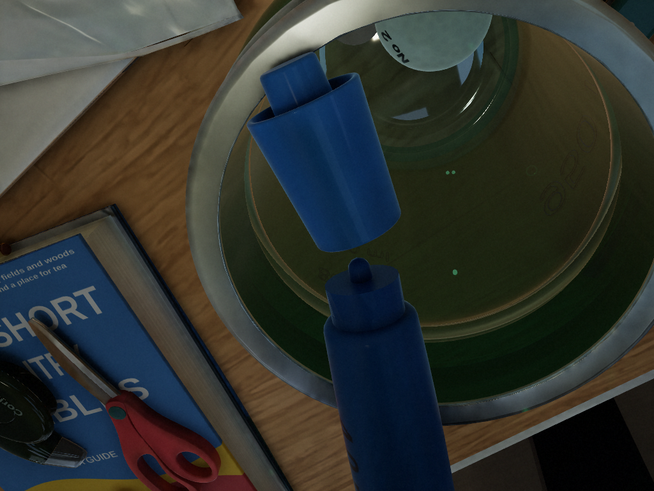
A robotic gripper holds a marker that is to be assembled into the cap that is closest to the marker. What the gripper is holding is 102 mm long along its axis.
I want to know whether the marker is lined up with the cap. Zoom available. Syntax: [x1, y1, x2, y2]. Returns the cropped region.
[210, 171, 530, 491]
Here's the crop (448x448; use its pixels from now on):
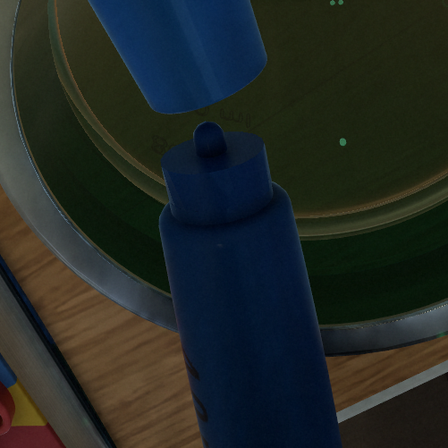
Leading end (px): (205, 122)
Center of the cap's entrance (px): (208, 81)
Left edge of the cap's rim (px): (156, 104)
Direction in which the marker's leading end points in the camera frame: [-0.21, -0.93, -0.29]
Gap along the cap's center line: 5 mm
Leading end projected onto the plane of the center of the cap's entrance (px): (190, 88)
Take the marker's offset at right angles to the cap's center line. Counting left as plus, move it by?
-2 mm
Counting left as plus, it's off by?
2 mm
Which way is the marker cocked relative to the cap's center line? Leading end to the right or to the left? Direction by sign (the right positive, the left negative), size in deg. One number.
11.8
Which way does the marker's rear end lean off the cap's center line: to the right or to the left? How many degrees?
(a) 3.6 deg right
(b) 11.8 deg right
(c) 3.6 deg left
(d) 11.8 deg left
d
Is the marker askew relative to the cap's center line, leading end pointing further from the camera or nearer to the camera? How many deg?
Further, 3.9 deg
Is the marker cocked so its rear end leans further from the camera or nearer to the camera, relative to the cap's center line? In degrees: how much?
Nearer, 3.9 deg
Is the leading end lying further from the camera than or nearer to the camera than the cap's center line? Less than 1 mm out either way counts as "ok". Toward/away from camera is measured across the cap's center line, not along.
ok
